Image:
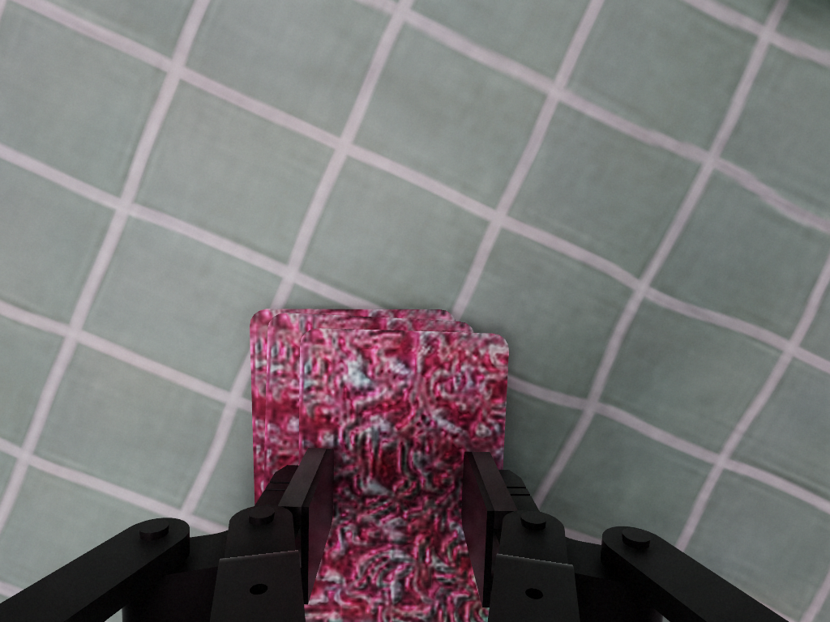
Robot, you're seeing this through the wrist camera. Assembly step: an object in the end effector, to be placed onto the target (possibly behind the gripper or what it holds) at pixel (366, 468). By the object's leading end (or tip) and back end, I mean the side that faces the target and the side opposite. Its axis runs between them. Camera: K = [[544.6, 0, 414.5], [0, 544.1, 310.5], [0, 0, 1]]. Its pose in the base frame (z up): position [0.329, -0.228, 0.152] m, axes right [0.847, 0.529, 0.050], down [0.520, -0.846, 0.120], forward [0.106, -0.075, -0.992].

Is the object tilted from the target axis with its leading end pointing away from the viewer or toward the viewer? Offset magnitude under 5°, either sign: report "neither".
neither
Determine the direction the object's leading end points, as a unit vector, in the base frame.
[0.00, -0.01, -1.00]
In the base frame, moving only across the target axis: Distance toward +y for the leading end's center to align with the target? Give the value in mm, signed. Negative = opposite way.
+3.2
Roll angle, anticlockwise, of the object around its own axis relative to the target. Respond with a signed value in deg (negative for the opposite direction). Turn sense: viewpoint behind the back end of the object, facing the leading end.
+2
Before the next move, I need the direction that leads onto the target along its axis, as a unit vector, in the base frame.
[0.00, 0.00, -1.00]
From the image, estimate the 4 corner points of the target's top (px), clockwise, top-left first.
[268, 310], [478, 322], [456, 613], [259, 608]
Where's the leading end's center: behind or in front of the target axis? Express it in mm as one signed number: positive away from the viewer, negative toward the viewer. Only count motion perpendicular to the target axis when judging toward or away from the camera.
+3.3
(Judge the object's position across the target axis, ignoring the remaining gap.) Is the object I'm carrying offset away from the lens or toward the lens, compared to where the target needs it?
It's offset away from the lens.
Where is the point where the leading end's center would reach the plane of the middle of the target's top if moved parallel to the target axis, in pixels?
[363, 479]
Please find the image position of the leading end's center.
[363, 481]
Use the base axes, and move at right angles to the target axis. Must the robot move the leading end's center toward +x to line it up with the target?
No
